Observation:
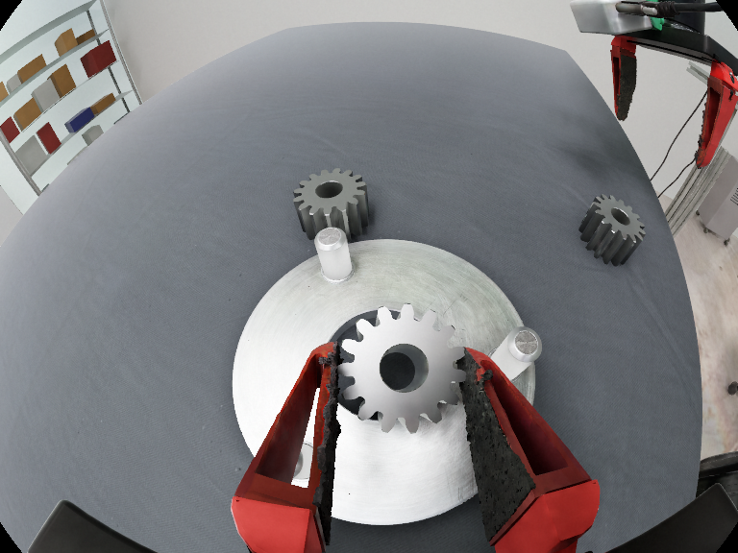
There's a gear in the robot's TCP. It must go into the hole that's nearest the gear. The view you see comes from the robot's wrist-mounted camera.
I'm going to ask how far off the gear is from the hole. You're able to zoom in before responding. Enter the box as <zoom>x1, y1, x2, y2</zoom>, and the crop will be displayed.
<zoom>190, 240, 490, 540</zoom>
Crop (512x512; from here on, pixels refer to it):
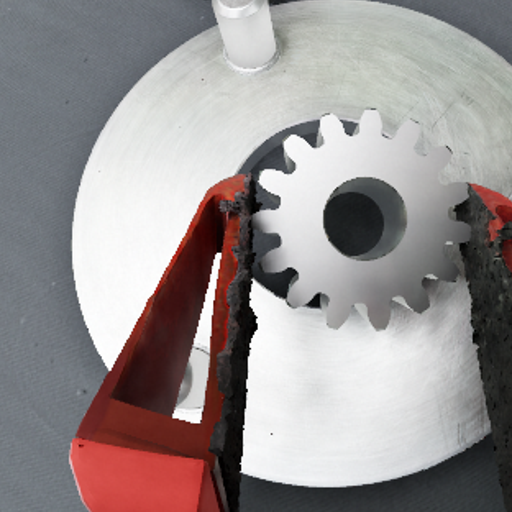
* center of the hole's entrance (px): (327, 207)
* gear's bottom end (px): (351, 224)
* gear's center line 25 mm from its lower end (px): (365, 218)
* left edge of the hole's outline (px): (226, 208)
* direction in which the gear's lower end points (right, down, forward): [-0.02, 0.34, 0.94]
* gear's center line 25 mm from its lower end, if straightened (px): (353, 184)
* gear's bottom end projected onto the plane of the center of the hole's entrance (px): (350, 233)
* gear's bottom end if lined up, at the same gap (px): (326, 196)
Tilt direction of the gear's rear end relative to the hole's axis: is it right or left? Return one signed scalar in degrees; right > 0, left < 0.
5
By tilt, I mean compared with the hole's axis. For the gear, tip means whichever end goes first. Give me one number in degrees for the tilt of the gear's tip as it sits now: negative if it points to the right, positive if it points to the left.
+5°
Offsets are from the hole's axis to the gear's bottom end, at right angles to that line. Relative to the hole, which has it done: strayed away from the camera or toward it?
toward
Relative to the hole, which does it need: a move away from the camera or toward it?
away
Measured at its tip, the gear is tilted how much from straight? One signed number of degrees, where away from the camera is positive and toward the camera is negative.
+15°
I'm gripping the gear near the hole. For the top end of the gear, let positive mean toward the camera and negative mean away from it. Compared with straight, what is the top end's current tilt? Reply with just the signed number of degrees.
15
